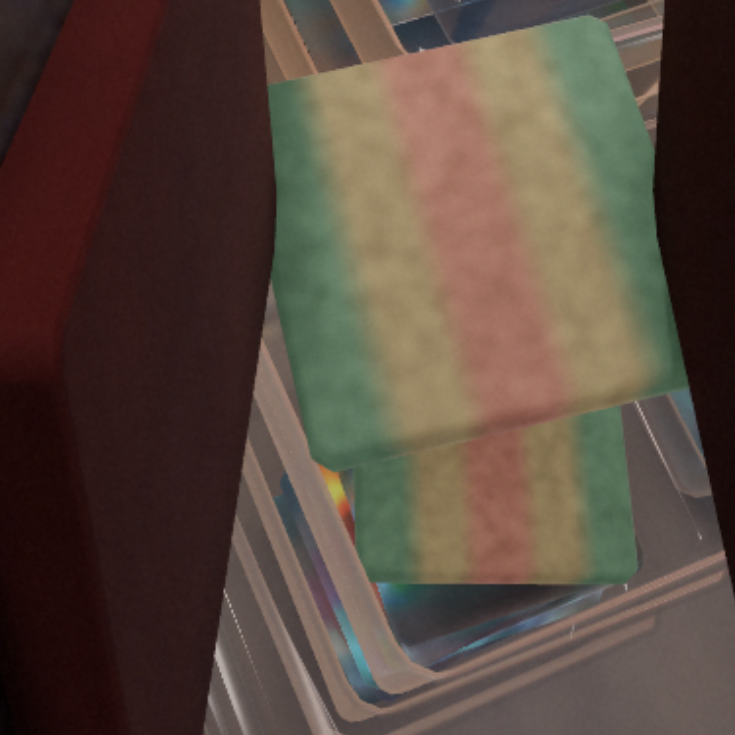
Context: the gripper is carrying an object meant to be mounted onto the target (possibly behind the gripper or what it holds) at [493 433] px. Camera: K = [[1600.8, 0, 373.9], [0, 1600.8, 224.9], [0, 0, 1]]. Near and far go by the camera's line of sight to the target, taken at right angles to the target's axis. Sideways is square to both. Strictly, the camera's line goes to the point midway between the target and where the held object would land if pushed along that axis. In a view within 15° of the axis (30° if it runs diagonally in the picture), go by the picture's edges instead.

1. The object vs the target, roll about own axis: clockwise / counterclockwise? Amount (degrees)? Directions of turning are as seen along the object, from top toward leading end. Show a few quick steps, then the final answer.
Across its leading end, its midline runs from (273, 287) to (659, 199)
Matched to the target, that would run from (269, 253) to (668, 232)
So it's rolled about 11° counterclockwise
Final answer: 11° counterclockwise
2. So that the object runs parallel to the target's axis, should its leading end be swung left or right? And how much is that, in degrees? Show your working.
Leading end at (468, 243)
10 mm back along its center line: (470, 142)
If it were straight, that would be at (514, 147)
The difference has a component of 40.6 px left
At about 21.52 px/mm, that's 40.6 / 21.52 = 1.9 mm
Its top leans asin(1.9 / 10) = 11° that way, so its leading end points right
Final answer: 11° left
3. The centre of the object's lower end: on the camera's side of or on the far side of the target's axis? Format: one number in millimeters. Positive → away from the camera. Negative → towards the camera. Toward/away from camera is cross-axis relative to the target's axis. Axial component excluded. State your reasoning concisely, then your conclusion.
Leading end at (468, 243), target at (493, 433)
Gap along the axis ≈ 38.0 mm
Pushed straight on, it lands at (357, 475)
Its miss has a component of 105.0 px towards the camera
Scale that way ≈ 12.64 px/mm
Offset = 105.0 / 12.64 = 8.3 mm
Final answer: -8.3
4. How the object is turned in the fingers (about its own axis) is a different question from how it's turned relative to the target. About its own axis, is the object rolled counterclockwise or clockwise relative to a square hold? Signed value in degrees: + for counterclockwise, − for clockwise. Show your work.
Across its leading end, its midline runs from (273, 287) to (659, 199)
Square in the fingers, that would run from (270, 246) to (669, 240)
So it's rolled about 13° counterclockwise
Final answer: 13
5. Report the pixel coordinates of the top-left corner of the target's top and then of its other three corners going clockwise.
(350, 296), (613, 305), (643, 578), (359, 576)
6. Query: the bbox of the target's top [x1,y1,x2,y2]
[350, 296, 643, 578]
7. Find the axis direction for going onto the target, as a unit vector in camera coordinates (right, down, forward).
[-0.16, 0.45, 0.88]
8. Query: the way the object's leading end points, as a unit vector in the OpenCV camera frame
[0.04, 0.48, 0.88]
